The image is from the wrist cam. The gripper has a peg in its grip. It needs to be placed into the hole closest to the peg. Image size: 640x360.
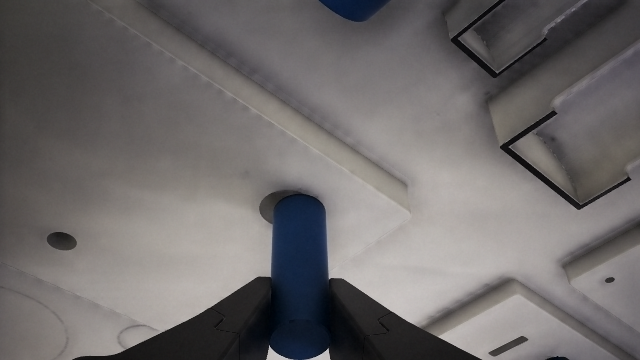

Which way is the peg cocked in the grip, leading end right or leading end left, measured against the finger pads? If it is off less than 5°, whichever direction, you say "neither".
neither
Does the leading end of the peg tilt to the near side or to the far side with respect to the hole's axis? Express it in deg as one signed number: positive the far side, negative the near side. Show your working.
If it were straight, the peg would be seen about 48° from end-on
It's seen about 42° from end-on
Its back end leans 48 - 42 = 6° to the near side, so its leading end points to the far side
Final answer: 6
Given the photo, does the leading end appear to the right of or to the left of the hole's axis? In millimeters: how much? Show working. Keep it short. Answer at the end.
Leading end at (299, 212), hole at (287, 209)
Gap along the axis ≈ 1.6 mm
Pushed straight in, it lands at (299, 208)
Its miss has a component of 12.3 px right
Scale that way ≈ 3.29 px/mm
Offset = 12.3 / 3.29 = 3.7 mm
Final answer: 3.7 mm right
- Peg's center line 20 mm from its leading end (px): (299, 260)
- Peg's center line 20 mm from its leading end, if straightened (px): (299, 265)
